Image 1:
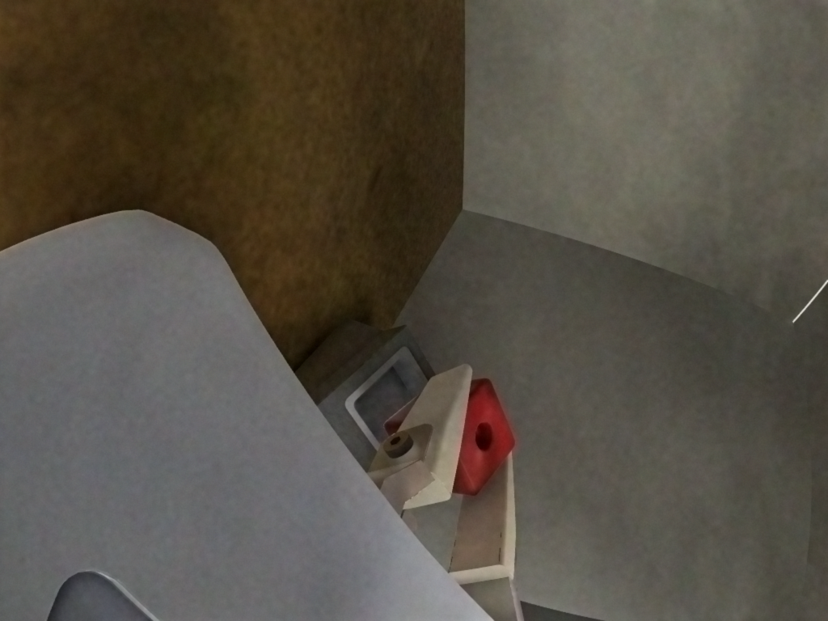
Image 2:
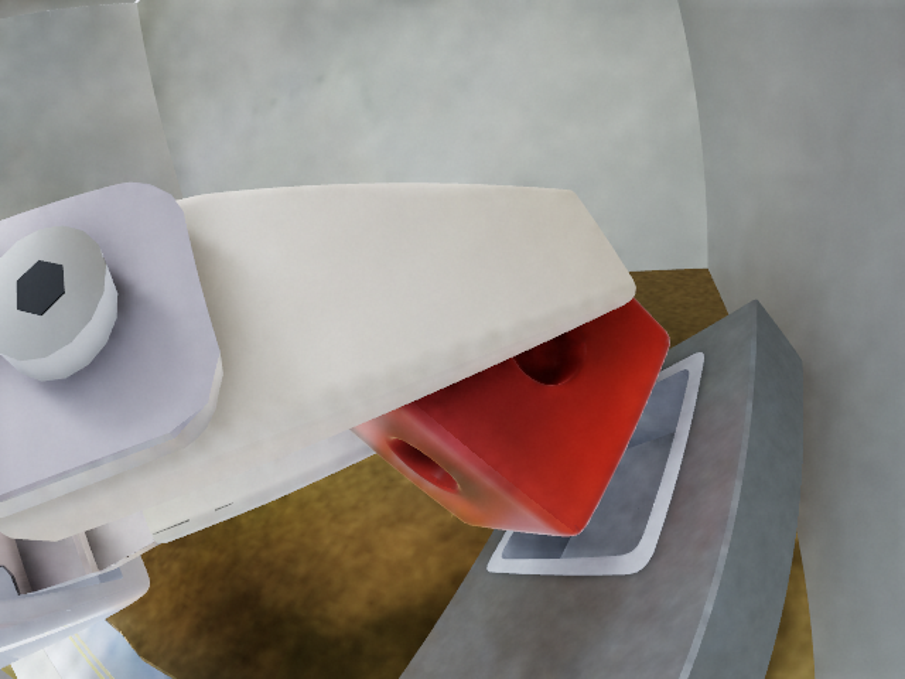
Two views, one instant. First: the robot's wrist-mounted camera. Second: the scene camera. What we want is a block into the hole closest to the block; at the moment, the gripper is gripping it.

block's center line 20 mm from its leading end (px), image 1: (456, 435)
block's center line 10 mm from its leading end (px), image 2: (524, 406)
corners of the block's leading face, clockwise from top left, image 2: (559, 391), (678, 338), (584, 543), (470, 528)
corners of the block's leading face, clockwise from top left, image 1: (379, 424), (430, 382), (458, 442), (414, 488)
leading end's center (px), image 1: (422, 434)
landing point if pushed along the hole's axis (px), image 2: (618, 487)
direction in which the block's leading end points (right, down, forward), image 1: [-0.67, 0.21, 0.71]
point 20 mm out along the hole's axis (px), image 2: (519, 407)
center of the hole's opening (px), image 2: (594, 471)
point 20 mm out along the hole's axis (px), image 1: (431, 409)

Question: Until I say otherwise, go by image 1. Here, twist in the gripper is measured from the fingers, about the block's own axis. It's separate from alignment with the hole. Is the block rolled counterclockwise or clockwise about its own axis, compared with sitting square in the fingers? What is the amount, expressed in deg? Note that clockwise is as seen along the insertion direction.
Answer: 8° clockwise

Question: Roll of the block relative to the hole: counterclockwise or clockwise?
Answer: clockwise

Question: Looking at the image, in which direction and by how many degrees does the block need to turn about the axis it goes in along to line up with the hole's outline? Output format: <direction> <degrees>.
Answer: counterclockwise 8
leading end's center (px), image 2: (569, 445)
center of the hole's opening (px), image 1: (401, 410)
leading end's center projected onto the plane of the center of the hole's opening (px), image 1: (404, 434)

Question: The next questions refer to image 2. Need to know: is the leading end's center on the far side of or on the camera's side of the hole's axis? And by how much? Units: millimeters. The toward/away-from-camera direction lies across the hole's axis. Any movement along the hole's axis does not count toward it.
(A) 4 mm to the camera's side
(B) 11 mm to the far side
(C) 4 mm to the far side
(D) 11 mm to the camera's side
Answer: D

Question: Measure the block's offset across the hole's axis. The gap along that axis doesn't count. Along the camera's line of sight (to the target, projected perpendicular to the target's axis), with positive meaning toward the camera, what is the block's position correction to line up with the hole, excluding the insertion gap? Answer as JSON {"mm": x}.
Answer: {"mm": -11}
